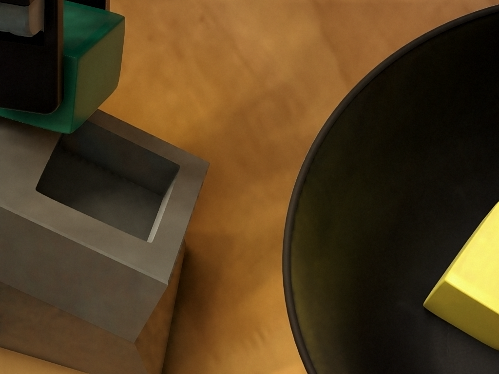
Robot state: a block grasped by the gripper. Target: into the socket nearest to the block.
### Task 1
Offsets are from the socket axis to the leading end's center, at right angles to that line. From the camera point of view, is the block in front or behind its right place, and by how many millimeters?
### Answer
Behind, 13 mm

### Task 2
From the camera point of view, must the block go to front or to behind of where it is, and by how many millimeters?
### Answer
To front, 13 mm

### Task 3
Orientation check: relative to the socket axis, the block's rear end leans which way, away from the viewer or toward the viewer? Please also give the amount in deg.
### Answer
7 degrees away

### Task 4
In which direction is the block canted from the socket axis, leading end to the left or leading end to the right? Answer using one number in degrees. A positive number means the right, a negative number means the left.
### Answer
18

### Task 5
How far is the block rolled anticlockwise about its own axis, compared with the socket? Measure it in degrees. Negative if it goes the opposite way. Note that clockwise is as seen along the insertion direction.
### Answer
-11

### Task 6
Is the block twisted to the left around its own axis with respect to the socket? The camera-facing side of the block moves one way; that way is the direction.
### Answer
Yes

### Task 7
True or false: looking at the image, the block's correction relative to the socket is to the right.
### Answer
True

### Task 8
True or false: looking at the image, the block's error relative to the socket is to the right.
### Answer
False

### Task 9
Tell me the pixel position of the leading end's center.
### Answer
[44, 96]

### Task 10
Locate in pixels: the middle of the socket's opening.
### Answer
[110, 177]

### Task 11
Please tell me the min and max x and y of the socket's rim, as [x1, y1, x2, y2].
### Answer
[32, 112, 181, 245]

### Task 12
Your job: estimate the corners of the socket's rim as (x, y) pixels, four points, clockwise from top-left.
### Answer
[71, 112], [181, 165], [151, 245], [32, 189]

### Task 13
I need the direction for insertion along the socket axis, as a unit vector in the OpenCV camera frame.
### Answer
[-0.41, 0.68, 0.61]

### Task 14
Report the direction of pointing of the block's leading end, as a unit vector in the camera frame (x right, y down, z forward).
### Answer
[-0.13, 0.84, 0.52]

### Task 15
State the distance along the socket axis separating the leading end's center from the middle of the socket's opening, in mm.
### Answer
7

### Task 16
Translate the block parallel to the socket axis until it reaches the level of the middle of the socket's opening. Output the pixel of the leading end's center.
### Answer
[36, 112]

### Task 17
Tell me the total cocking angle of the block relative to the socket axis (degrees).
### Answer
19
